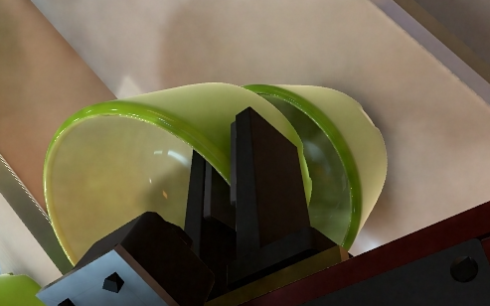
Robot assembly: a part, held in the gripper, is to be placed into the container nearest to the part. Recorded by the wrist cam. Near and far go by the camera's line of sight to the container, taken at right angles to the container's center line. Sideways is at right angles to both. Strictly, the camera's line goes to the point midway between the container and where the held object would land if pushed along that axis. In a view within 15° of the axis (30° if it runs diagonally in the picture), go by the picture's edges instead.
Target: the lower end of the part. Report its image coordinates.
(229, 168)
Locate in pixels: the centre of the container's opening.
(260, 189)
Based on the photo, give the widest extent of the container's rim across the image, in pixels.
193
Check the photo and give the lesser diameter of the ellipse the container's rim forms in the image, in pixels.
149
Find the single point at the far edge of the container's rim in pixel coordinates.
(201, 217)
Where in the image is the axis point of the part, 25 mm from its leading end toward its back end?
(204, 190)
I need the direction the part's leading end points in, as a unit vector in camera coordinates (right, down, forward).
[0.42, -0.42, 0.81]
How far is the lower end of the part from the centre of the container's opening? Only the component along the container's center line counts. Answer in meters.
0.0131 m
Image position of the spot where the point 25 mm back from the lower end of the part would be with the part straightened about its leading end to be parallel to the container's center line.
(197, 182)
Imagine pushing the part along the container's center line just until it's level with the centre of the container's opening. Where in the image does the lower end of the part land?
(244, 161)
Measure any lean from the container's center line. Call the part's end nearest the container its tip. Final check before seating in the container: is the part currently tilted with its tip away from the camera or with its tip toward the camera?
It is tilted with its tip 4° away from the camera.
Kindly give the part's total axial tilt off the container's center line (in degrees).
11
